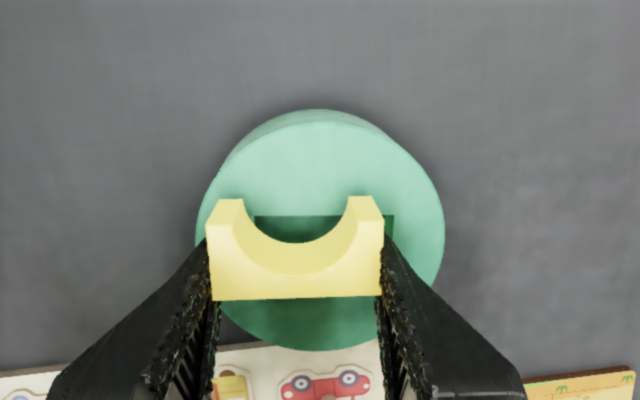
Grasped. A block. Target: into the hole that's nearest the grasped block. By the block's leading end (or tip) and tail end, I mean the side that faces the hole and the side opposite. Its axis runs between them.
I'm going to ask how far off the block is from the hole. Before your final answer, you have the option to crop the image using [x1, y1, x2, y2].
[140, 60, 480, 400]
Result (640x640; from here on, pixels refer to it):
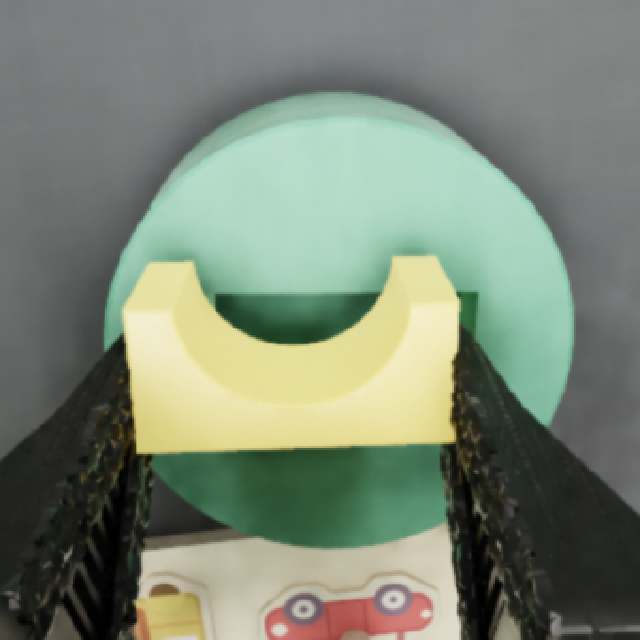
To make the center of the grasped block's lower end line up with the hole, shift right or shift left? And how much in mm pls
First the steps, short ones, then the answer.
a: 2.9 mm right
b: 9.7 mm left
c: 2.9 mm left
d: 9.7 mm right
Leading end at (295, 320), hole at (343, 353)
Gap along the axis ≈ 8.9 mm
Pushed straight in, it lands at (294, 304)
Its miss has a component of 43.5 px left
Scale that way ≈ 4.5 px/mm
Offset = 43.5 / 4.5 = 9.7 mm
=> d
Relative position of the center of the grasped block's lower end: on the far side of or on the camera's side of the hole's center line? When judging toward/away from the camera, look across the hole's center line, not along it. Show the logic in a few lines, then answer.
Leading end at (295, 320), hole at (343, 353)
Gap along the axis ≈ 8.9 mm
Pushed straight in, it lands at (294, 304)
Its miss has a component of 53.4 px towards the camera
Scale that way ≈ 4.14 px/mm
Offset = 53.4 / 4.14 = 12.9 mm
=> Camera's side
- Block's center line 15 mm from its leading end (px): (295, 349)
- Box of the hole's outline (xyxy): [207, 291, 478, 413]
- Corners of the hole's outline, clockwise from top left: (207, 293), (478, 291), (469, 410), (211, 413)
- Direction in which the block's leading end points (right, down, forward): [-0.05, -0.30, 0.95]
